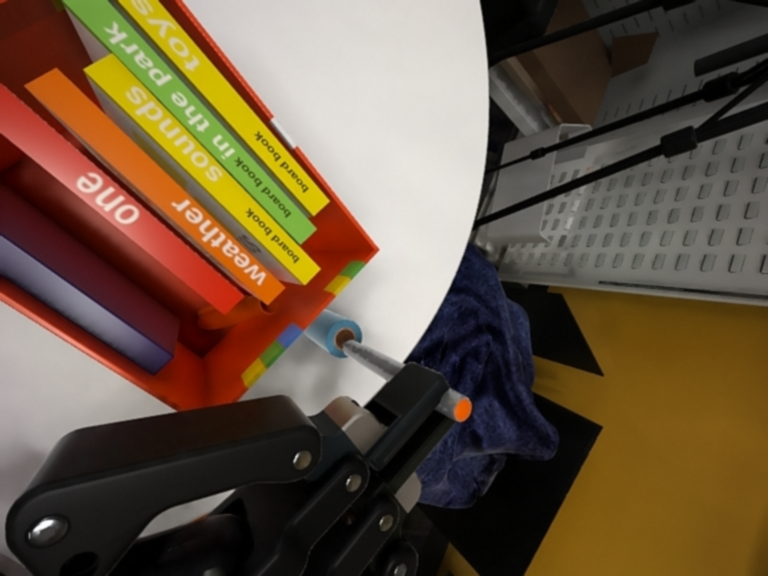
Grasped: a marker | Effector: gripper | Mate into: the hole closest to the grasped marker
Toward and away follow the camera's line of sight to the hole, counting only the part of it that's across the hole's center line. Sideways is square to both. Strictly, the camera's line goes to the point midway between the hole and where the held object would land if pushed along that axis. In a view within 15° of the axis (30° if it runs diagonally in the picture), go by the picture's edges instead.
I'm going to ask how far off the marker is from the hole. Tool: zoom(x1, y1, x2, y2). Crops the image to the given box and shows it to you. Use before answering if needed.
zoom(290, 290, 390, 390)
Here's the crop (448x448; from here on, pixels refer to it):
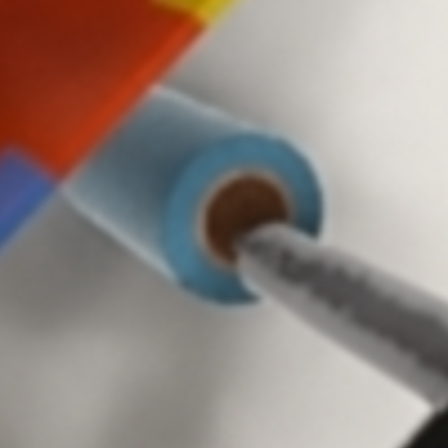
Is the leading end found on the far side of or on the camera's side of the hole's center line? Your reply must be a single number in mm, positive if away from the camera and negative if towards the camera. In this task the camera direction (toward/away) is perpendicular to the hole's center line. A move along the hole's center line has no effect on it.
-2
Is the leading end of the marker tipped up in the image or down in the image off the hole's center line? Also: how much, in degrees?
down, 1°
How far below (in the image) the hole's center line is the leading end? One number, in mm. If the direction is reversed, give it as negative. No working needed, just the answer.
3
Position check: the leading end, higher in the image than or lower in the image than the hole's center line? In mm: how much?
lower, 3 mm
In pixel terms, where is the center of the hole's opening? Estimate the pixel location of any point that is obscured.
(246, 220)
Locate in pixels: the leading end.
(238, 240)
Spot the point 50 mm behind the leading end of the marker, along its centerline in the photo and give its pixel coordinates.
(431, 347)
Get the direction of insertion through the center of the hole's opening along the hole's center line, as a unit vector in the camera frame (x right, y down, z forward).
[-0.51, -0.10, 0.86]
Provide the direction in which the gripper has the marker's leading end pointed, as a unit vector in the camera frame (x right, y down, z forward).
[-0.51, -0.08, 0.86]
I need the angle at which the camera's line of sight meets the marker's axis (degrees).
27°
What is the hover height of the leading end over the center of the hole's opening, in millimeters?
6 mm
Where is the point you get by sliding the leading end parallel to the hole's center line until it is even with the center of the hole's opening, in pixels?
(222, 230)
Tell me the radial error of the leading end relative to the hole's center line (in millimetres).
4 mm
